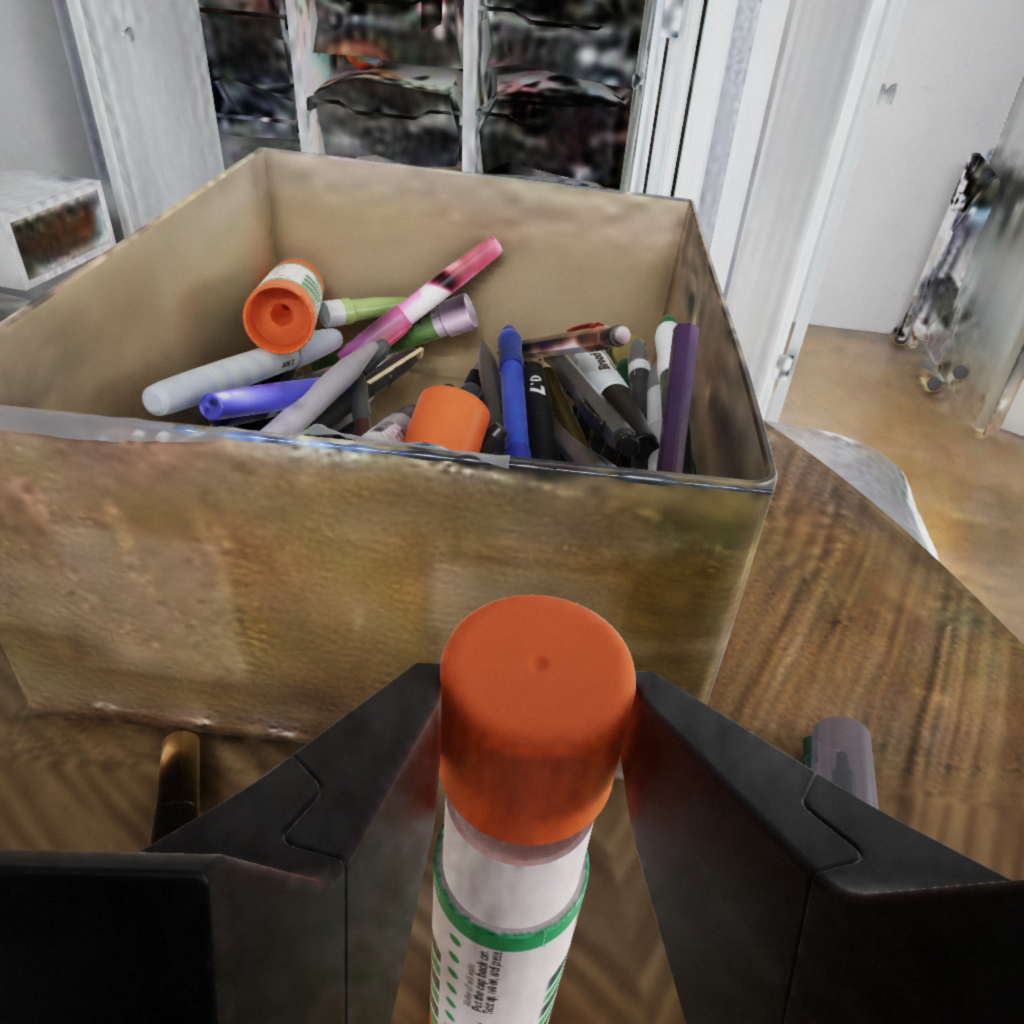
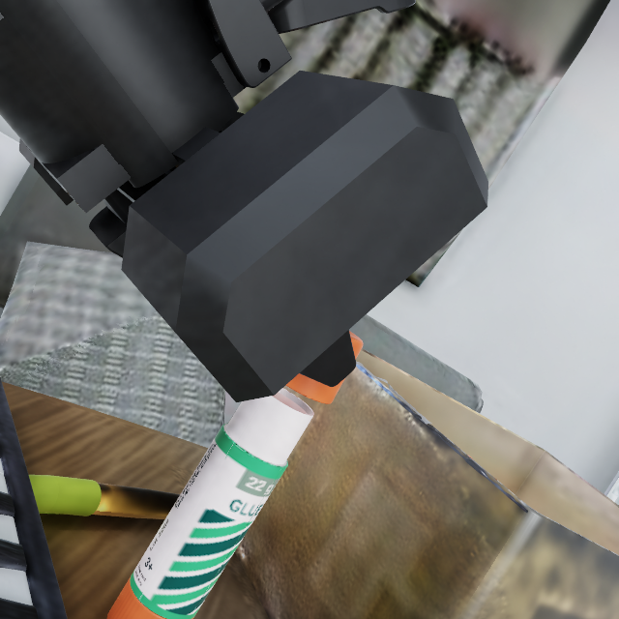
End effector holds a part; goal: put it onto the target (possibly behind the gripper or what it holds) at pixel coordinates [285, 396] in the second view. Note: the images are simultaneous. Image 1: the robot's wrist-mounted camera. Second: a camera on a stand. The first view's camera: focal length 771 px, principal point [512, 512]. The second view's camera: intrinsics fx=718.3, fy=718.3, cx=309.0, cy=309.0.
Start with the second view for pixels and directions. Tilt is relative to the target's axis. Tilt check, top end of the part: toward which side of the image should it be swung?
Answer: Right

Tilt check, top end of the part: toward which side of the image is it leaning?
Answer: Left

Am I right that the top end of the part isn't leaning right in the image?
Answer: Yes

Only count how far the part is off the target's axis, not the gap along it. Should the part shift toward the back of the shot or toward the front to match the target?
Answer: Toward the front

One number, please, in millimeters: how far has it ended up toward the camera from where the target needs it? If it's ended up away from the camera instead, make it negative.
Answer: -1 mm

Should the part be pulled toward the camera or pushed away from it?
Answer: pulled

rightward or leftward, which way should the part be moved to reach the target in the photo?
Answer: leftward
